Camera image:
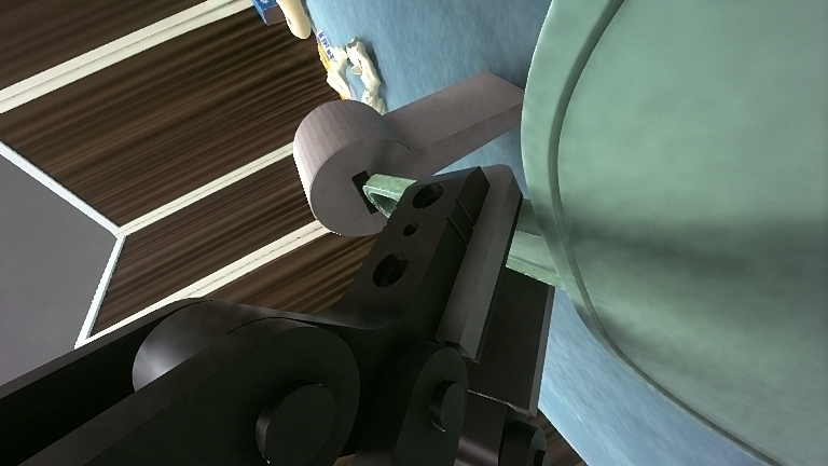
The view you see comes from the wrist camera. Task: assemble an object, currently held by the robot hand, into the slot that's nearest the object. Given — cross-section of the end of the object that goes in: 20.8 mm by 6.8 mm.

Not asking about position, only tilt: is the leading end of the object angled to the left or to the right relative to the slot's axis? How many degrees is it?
20.0° left

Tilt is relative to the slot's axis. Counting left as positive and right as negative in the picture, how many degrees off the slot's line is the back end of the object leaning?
-20.0°

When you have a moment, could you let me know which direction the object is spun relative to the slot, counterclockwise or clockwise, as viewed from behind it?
Counterclockwise

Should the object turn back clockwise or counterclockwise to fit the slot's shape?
clockwise

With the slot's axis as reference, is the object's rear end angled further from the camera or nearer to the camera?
Nearer

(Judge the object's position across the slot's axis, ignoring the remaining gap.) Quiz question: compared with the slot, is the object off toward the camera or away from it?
Toward it

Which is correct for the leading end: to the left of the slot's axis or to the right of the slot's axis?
Right

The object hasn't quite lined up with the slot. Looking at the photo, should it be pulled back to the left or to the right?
It should be pulled back to the left.

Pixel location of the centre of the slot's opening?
(370, 193)

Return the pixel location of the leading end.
(375, 195)

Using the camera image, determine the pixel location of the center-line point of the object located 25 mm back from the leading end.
(411, 206)

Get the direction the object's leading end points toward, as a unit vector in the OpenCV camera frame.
[-0.59, -0.24, 0.77]

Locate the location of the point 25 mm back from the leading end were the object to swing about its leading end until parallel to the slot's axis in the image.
(398, 235)

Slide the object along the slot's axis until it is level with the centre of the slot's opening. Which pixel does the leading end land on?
(372, 190)
